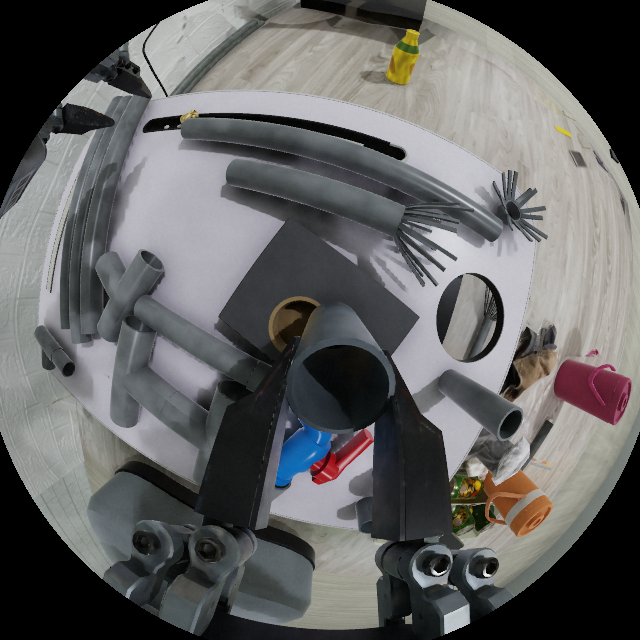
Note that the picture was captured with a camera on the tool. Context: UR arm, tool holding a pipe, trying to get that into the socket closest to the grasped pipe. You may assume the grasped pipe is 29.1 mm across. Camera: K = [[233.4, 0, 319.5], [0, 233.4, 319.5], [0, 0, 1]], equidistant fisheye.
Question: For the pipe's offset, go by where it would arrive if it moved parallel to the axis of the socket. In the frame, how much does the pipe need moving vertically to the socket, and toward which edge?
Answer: 1 mm, toward the bottom edge
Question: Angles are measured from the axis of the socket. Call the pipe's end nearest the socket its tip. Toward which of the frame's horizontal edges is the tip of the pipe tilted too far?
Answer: Toward the top edge
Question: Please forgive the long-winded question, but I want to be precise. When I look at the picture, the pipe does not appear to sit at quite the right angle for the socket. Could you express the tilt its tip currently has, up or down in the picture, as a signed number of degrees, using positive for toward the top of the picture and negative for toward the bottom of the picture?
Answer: +6°
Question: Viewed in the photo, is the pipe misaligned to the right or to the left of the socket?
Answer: Right
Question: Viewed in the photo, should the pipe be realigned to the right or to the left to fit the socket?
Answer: Left
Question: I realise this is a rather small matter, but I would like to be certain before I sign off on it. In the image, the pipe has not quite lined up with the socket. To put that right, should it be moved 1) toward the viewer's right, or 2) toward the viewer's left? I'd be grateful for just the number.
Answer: 2
